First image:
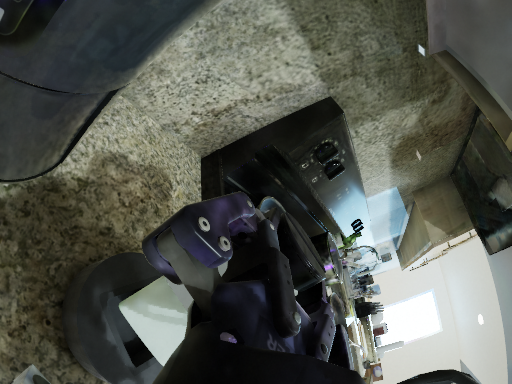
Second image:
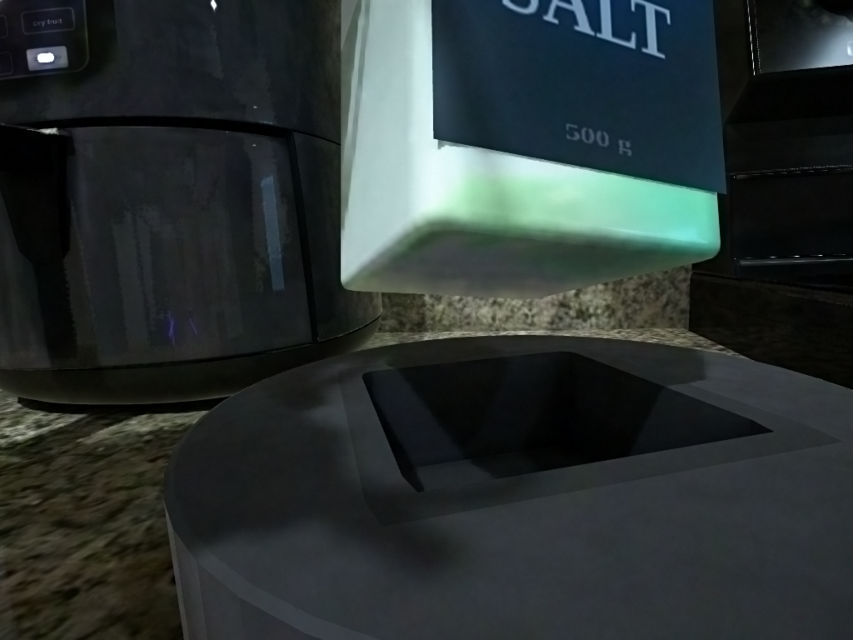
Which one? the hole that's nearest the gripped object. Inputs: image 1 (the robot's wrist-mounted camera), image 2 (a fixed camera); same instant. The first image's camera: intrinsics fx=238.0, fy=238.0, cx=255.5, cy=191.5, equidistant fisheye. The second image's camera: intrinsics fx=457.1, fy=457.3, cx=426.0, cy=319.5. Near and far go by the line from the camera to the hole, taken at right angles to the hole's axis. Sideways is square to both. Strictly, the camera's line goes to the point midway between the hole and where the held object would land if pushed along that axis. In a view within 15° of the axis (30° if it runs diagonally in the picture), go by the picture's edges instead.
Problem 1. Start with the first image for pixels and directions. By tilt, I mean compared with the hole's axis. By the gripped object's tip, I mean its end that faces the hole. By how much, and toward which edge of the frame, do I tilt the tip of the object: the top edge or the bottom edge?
15° toward the top edge

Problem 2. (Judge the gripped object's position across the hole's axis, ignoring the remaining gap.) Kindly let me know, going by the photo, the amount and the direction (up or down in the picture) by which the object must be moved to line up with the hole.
Down, 2.5 mm

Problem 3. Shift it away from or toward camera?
Away

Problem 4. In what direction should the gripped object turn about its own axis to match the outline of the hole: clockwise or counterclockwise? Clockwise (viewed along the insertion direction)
Clockwise

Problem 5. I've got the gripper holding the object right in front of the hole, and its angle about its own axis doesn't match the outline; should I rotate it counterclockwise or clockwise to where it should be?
Rotate it 8° clockwise.

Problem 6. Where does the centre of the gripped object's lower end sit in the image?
(159, 320)

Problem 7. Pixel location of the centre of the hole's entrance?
(145, 323)

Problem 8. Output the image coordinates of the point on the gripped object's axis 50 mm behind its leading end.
(191, 306)

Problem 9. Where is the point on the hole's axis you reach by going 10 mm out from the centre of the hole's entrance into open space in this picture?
(151, 323)

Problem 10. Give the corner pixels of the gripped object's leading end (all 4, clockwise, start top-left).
(116, 305), (158, 279), (195, 330), (163, 368)

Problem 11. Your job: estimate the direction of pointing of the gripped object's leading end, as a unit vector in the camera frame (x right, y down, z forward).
[-0.80, 0.56, 0.22]

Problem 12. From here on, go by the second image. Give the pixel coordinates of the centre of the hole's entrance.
(519, 394)

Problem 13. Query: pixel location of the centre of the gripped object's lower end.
(500, 277)

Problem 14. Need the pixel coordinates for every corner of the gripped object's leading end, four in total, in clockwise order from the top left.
(338, 291), (426, 222), (730, 257), (532, 300)

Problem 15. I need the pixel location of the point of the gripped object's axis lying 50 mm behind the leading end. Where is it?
(496, 97)

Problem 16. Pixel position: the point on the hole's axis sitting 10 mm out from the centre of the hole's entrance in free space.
(518, 358)

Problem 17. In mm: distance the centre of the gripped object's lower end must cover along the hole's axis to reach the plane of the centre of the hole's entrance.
31.5 mm

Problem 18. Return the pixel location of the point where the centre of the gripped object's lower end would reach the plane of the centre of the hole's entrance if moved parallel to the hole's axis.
(502, 391)

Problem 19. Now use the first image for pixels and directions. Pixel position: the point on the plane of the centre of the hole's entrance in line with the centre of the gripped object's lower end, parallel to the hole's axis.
(142, 320)
